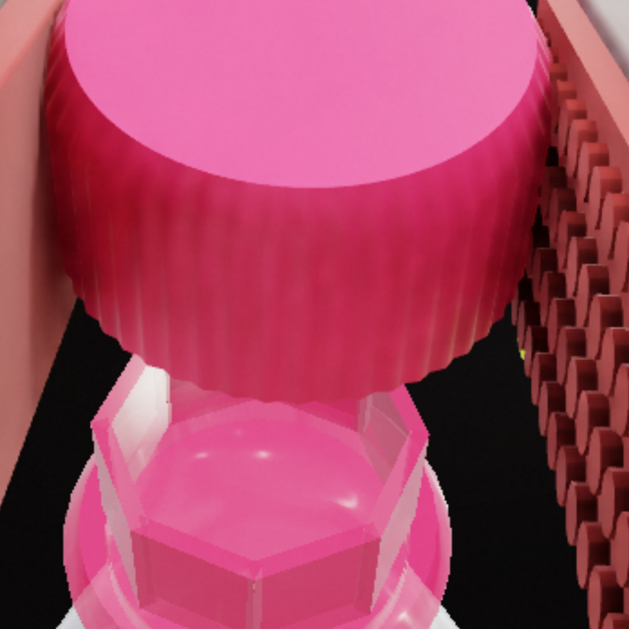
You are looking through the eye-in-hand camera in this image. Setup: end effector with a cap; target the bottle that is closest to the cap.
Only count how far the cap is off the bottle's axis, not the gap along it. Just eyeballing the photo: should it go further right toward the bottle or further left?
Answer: It should go further left.
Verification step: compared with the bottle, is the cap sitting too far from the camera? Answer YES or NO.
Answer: YES
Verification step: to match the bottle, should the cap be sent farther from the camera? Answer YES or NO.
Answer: NO
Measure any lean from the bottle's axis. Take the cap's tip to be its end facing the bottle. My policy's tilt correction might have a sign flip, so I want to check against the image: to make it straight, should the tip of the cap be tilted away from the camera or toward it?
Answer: The tip should be tilted away from the camera.
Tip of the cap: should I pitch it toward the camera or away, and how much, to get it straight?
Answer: Away, 5°
